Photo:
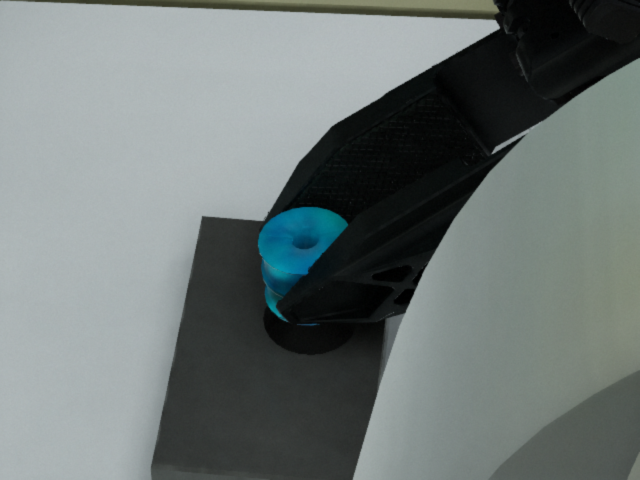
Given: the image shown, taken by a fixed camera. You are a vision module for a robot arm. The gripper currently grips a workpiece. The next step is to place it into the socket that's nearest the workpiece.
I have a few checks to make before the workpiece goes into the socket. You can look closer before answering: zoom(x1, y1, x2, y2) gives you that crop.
zoom(250, 220, 420, 390)
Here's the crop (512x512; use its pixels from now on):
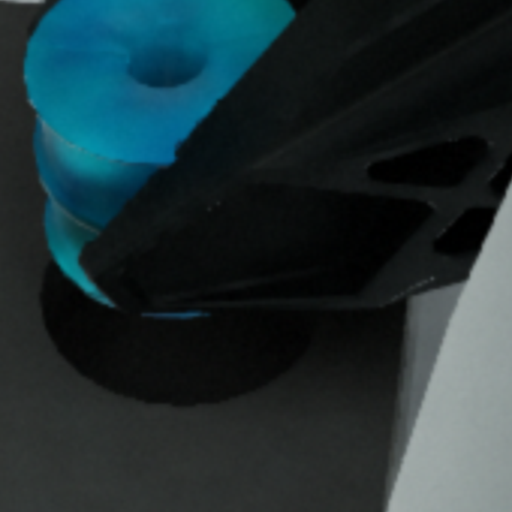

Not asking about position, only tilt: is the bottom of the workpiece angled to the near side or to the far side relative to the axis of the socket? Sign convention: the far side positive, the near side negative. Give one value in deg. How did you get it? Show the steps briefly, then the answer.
Bottom at (183, 216)
10 mm back along its center line: (172, 120)
If it were straight, that would be at (183, 125)
The difference has a component of 4.9 px to the far side
At about 10.18 px/mm, that's 4.9 / 10.18 = 0.5 mm
Its back end leans asin(0.5 / 10) = 3° that way, so its bottom points to the near side
=> -3

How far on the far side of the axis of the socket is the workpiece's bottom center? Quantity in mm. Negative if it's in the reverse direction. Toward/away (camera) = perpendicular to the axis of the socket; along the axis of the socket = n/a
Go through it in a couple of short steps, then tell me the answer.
Bottom at (183, 216), socket at (182, 296)
Gap along the axis ≈ 9.2 mm
Pushed straight in, it lands at (183, 297)
Its miss has a component of 1.0 px to the near side
Scale that way ≈ 10.13 px/mm
Offset = 1.0 / 10.13 = 0.1 mm
=> -0.1

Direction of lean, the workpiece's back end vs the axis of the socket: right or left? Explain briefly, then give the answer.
Bottom at (183, 216)
10 mm back along its center line: (172, 120)
If it were straight, that would be at (183, 125)
The difference has a component of 10.5 px left
At about 13.74 px/mm, that's 10.5 / 13.74 = 0.8 mm
Its back end leans asin(0.8 / 10) = 5° that way, so its bottom points right
=> left

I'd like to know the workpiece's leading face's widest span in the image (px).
279

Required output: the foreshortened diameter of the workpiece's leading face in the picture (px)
198

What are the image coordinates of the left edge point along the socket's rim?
(39, 296)

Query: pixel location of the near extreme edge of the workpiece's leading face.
(183, 317)

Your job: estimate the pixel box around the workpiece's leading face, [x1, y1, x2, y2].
[44, 117, 322, 317]

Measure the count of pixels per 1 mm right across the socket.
13.4

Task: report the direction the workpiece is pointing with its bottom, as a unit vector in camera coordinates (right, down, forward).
[0.08, 0.71, 0.70]
